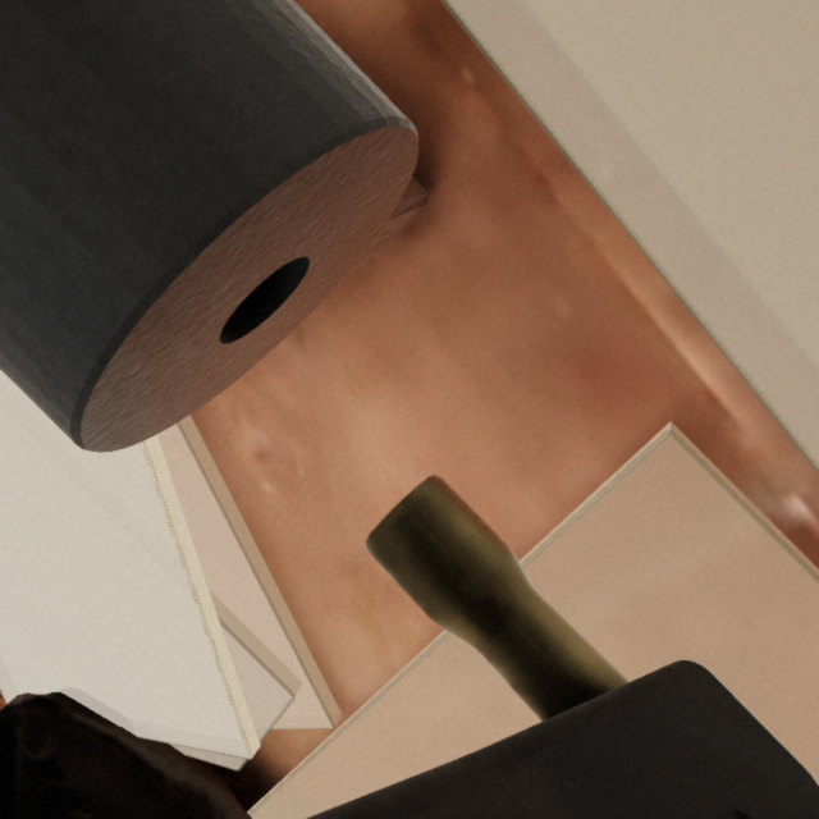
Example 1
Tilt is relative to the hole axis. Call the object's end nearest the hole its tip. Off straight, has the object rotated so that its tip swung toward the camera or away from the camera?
Away from the camera
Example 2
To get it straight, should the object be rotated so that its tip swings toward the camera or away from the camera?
Toward the camera
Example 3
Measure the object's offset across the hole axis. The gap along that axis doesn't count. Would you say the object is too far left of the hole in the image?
Yes
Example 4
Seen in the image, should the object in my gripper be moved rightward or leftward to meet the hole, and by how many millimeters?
Rightward, 5.0 mm
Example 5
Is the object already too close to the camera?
Yes
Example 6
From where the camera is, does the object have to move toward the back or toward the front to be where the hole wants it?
back
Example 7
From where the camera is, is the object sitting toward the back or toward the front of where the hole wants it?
front
